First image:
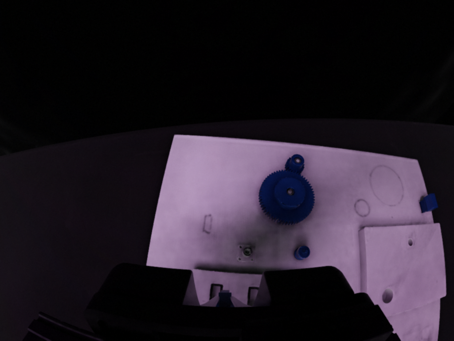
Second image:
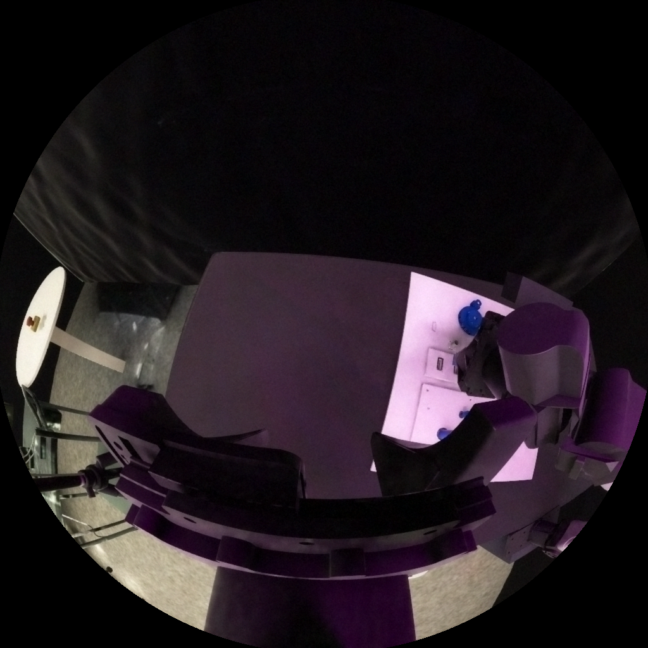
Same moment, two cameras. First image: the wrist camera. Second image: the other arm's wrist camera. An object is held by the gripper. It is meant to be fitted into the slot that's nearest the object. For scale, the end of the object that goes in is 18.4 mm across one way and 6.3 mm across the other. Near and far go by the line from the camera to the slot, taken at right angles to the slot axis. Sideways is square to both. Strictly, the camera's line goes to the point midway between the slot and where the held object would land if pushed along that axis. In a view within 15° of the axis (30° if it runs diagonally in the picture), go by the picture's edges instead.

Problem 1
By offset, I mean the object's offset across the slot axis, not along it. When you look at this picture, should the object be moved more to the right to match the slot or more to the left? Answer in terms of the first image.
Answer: left
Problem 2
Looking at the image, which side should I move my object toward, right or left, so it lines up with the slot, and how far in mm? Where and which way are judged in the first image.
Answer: Left, 9.1 mm
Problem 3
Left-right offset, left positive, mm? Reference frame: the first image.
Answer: -9.1 mm
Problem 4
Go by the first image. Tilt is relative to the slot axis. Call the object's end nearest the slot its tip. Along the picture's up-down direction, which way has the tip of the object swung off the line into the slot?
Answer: Upward
